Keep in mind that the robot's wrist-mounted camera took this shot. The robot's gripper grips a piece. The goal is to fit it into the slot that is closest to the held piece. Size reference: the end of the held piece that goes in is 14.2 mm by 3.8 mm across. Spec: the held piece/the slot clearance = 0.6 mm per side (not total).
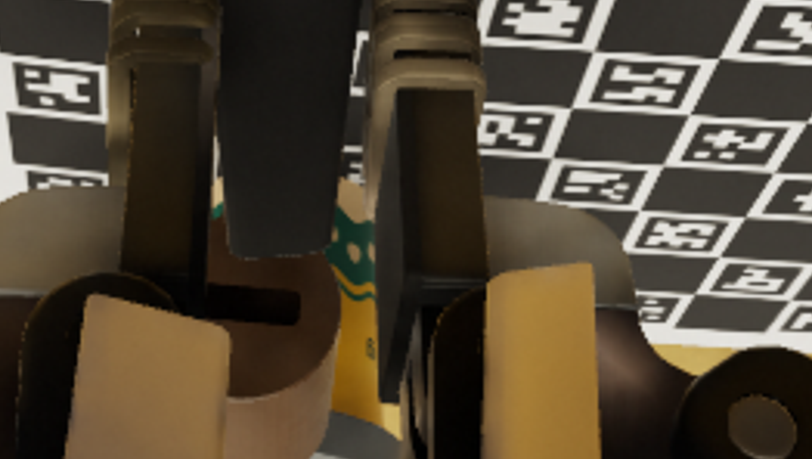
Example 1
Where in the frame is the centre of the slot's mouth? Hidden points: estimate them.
x=242, y=303
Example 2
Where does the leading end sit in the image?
x=281, y=245
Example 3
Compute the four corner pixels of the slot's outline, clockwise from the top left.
x=186, y=281, x=301, y=291, x=298, y=326, x=181, y=316
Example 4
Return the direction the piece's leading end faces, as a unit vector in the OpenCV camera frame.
[-0.05, 0.52, 0.86]
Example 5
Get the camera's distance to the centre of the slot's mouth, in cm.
22.4 cm
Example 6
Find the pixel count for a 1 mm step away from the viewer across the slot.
7.1
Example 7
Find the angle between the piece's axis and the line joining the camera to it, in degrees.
24
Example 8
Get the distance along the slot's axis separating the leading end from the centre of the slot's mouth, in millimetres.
17.4
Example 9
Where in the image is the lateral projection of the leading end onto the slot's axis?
x=241, y=250
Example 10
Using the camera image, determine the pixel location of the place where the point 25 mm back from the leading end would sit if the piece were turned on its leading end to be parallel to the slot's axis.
x=284, y=153
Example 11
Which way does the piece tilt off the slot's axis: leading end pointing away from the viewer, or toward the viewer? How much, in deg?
0°
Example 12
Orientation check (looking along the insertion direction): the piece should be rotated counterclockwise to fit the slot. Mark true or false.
False
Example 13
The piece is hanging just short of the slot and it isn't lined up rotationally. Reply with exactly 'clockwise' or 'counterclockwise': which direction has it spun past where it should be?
counterclockwise
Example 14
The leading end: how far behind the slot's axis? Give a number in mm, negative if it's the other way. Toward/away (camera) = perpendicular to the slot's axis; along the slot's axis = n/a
0.6
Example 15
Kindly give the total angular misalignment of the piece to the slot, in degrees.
1
